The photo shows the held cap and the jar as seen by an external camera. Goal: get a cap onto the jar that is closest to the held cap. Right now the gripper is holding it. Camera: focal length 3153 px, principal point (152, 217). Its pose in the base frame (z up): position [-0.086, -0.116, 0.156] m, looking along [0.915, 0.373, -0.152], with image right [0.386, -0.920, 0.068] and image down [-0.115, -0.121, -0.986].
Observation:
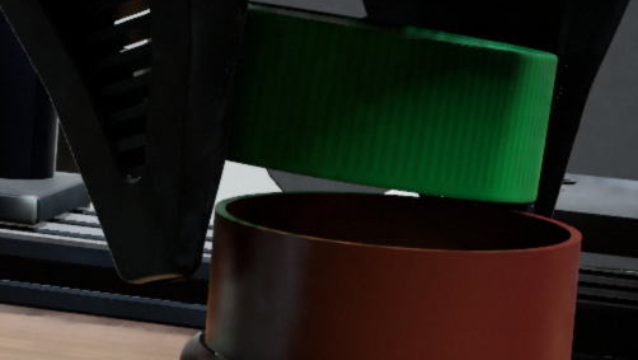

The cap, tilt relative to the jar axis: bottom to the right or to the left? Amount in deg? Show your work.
Bottom at (332, 165)
20 mm back along its center line: (352, 46)
If it were straight, that would be at (341, 45)
The difference has a component of 10.9 px to the right
At about 6.09 px/mm, that's 10.9 / 6.09 = 1.8 mm
Its tail end leans asin(1.8 / 20) = 5° that way, so its bottom points to the left
=> 5° left

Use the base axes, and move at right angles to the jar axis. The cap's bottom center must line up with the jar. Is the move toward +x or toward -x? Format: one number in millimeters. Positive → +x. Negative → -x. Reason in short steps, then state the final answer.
Move to the right ≈ 11.2 mm, along [0.31, -0.95, 0.00]
Move further from the camera ≈ -15.2 mm, along [0.95, 0.31, 0.00]
x: 11.2 × 0.31 + -15.2 × 0.95 = -11.0 mm
=> -11.0

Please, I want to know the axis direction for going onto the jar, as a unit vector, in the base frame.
[0.00, 0.00, -1.00]

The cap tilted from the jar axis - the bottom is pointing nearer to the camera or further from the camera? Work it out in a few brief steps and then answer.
Bottom at (332, 165)
20 mm back along its center line: (352, 46)
If it were straight, that would be at (341, 45)
The difference has a component of 0.7 px further from the camera
At about 0.58 px/mm, that's 0.7 / 0.58 = 1.2 mm
Its tail end leans asin(1.2 / 20) = 3° that way, so its bottom points nearer to the camera
=> nearer

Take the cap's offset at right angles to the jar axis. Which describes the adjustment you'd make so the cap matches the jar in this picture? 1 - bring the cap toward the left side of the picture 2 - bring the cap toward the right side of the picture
2

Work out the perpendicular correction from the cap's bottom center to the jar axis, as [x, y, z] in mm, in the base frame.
[-10.9, -15.5, 0.0]

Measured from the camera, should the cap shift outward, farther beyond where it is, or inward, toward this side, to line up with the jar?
Inward

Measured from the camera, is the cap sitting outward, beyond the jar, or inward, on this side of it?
Outward

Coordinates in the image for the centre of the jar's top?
(397, 220)

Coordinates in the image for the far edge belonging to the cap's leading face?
(334, 152)

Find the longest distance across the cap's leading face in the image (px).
410

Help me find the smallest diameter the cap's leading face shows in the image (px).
29

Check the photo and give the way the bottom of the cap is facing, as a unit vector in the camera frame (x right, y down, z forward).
[-0.16, 0.98, 0.10]

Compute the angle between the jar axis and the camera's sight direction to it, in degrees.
82

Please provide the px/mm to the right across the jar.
6.2

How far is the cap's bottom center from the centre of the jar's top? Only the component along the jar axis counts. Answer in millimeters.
5.9 mm

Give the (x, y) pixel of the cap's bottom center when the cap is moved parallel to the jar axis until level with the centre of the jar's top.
(329, 201)

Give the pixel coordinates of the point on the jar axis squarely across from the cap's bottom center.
(400, 183)
